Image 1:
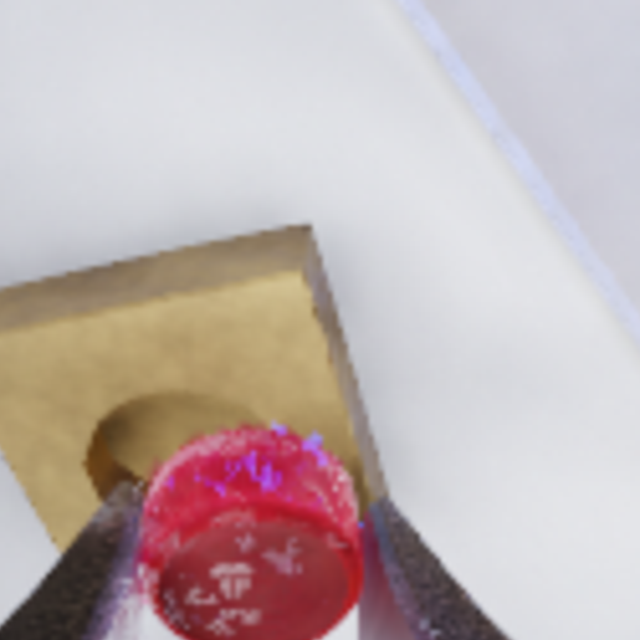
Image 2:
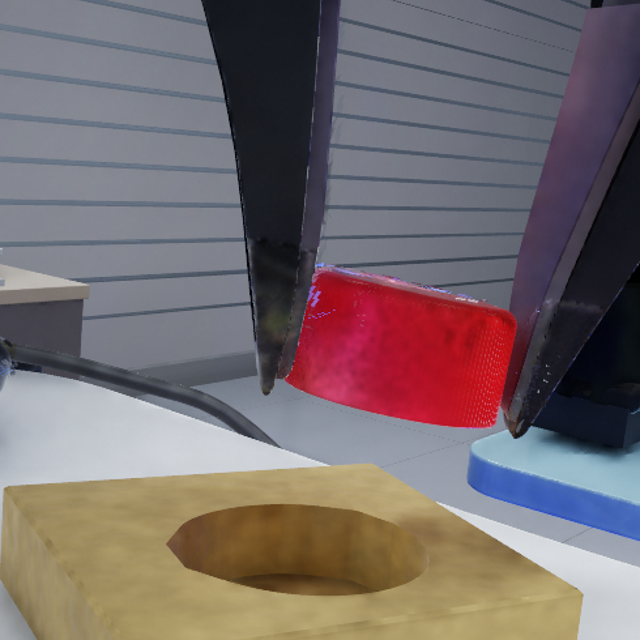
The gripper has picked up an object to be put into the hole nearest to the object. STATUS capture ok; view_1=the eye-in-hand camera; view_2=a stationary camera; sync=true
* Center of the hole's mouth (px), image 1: [187, 471]
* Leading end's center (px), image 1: [246, 501]
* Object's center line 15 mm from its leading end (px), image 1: [248, 570]
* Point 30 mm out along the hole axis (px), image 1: [158, 605]
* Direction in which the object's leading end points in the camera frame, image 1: [-0.02, -0.69, 0.72]
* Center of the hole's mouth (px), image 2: [302, 544]
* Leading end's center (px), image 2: [383, 406]
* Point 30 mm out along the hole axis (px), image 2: [322, 332]
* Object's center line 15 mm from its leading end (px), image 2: [405, 307]
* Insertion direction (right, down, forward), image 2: [-0.12, 0.97, 0.19]
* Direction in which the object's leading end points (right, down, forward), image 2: [-0.23, 0.97, 0.08]
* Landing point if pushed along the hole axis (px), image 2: [371, 518]
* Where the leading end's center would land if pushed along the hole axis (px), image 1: [258, 425]
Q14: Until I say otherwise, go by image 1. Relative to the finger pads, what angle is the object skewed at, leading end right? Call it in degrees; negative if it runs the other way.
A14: -1
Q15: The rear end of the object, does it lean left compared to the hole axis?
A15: No
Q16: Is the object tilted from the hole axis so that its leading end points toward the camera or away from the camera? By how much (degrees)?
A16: Away, 5°
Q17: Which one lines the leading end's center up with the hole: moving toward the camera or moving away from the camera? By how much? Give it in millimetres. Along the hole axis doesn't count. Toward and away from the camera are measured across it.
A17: Away, 13 mm
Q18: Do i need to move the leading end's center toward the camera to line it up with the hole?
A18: No
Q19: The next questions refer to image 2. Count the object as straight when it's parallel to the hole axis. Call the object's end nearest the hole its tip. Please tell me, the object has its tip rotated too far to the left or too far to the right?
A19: Too far to the left.
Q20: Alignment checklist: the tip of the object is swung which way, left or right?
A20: left
